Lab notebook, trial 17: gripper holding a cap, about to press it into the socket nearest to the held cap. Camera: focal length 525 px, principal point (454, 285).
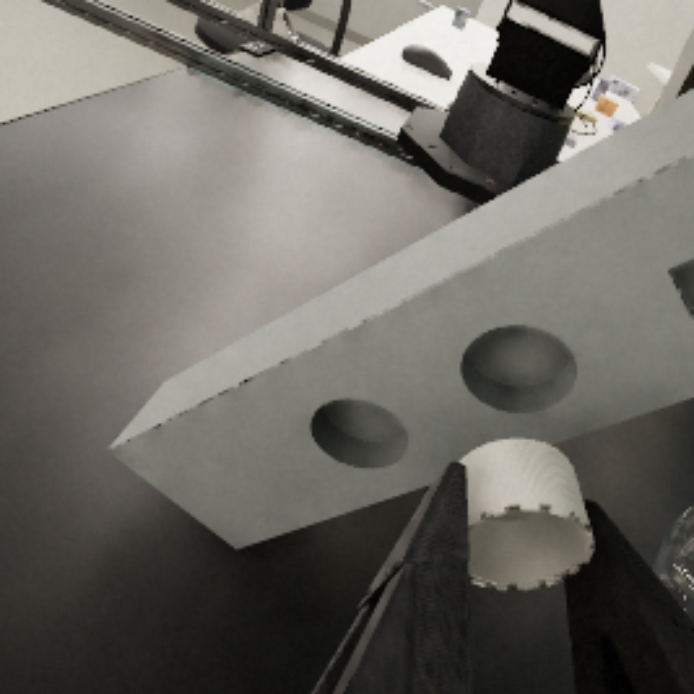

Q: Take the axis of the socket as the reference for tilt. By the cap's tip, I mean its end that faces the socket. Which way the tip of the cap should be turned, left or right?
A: It should be turned to the right.

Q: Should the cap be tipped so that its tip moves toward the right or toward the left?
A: Its tip should move toward the right.

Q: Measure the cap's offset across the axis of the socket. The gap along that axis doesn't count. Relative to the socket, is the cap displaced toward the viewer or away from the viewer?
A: Away from the viewer
